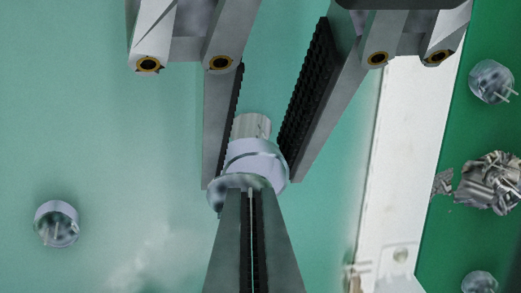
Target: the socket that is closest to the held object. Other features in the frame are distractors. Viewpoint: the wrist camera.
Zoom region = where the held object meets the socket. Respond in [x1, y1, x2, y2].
[140, 93, 340, 293]
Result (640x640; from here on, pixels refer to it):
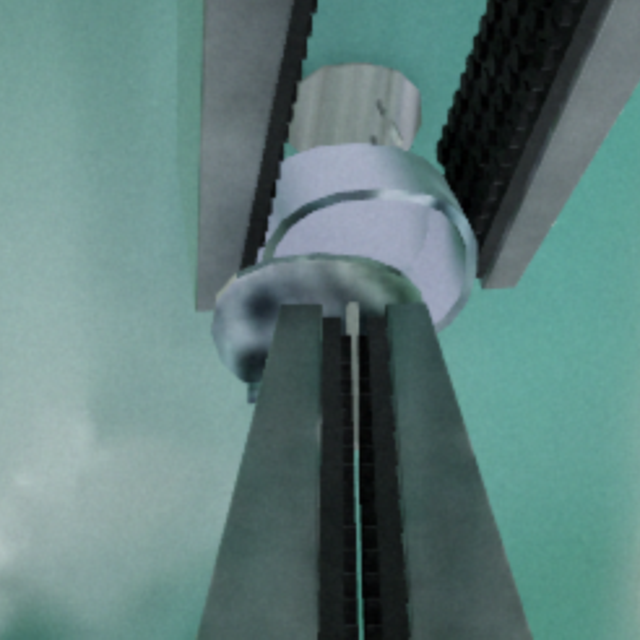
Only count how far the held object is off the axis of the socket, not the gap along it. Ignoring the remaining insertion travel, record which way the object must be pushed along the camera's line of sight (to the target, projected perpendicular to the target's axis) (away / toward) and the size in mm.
Away, 5 mm
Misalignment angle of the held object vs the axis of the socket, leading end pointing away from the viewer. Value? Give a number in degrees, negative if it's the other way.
-4.4
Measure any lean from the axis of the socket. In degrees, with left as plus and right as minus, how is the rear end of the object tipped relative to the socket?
+12.9°
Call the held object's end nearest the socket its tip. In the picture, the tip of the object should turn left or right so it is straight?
left
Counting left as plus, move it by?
-7 mm
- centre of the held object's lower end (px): (319, 323)
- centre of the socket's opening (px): (369, 272)
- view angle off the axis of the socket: 32.8°
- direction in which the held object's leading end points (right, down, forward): [-0.03, -0.58, 0.81]
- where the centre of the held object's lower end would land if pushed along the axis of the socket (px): (298, 262)
